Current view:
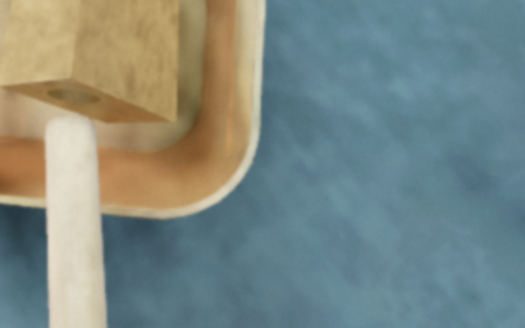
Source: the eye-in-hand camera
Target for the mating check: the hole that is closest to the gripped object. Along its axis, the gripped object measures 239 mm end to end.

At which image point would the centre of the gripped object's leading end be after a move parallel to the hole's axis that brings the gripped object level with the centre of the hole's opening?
[72, 96]

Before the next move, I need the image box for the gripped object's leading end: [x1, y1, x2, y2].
[47, 112, 92, 120]

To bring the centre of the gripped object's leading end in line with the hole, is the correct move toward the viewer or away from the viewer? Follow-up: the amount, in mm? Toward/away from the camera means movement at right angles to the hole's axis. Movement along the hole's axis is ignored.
Can't tell exactly from this view: probably between 5.0 mm toward and 5.0 mm away. A closer look or another angle would help.

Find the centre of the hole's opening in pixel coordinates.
[74, 96]

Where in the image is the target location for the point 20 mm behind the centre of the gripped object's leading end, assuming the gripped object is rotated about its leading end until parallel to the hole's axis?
[61, 185]

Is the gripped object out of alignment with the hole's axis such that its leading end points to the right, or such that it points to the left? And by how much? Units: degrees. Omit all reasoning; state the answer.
9 degrees left

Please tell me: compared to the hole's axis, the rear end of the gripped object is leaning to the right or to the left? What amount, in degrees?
9 degrees right

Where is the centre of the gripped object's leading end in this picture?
[70, 116]

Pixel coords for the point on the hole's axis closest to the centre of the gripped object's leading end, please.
[71, 116]

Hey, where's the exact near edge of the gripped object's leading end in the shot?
[70, 112]

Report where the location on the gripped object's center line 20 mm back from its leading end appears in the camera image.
[72, 185]

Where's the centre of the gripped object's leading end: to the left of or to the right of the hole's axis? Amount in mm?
0.5 mm left
